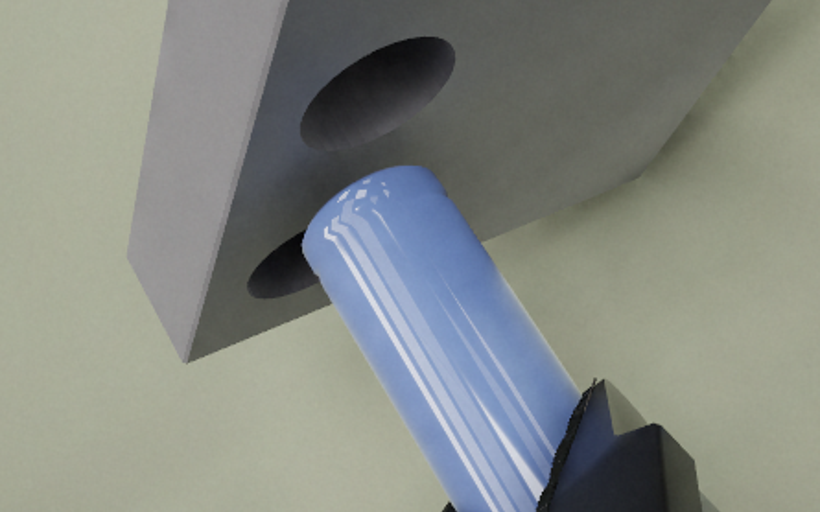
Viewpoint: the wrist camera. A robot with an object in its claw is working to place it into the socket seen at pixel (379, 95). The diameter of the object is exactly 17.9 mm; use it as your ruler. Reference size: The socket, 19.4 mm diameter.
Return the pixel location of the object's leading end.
(367, 209)
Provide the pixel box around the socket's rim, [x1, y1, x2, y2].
[300, 36, 455, 150]
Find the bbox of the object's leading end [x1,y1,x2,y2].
[297, 159, 433, 257]
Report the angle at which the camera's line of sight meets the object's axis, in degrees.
64
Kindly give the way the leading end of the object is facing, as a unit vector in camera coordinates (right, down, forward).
[-0.54, -0.76, 0.37]
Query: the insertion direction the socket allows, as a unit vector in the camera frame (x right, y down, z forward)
[-0.54, -0.79, 0.31]
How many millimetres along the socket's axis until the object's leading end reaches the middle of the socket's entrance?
6 mm
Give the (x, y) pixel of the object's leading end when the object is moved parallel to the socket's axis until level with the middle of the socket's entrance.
(343, 171)
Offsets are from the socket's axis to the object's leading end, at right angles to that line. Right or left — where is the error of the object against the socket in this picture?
Left
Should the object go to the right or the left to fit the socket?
It should go to the right.
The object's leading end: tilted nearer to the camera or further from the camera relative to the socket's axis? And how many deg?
4 degrees further
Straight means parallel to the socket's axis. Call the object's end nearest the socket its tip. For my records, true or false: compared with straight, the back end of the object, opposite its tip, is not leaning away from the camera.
True
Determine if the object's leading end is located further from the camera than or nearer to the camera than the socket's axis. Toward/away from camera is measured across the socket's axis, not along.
further
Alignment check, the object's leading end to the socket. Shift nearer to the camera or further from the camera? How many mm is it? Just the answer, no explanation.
13 mm nearer
